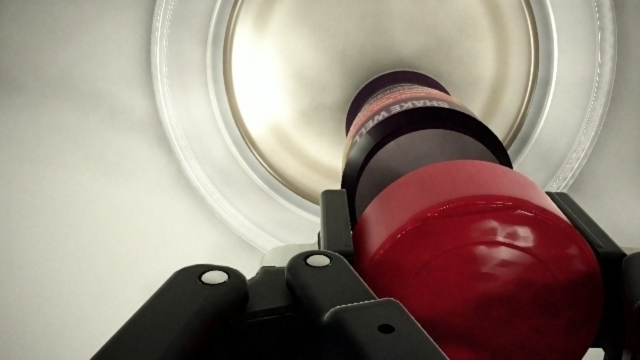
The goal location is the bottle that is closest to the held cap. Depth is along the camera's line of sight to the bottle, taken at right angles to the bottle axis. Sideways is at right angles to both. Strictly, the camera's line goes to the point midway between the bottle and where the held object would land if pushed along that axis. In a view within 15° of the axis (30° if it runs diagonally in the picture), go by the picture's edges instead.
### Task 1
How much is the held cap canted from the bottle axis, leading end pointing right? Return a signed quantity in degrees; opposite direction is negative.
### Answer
-1
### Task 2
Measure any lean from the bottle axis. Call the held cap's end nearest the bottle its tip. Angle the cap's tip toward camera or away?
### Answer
away
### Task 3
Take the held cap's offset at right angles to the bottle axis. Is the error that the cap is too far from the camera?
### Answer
Yes
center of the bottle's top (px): [432, 204]
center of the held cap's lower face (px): [456, 263]
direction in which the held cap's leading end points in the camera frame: [-0.01, -0.35, 0.94]
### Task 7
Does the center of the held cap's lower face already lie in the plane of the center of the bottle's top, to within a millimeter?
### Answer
no
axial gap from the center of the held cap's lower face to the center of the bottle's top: 34.1 mm
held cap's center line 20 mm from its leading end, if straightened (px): [472, 304]
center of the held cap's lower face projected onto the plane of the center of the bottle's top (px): [436, 213]
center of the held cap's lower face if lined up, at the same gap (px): [450, 252]
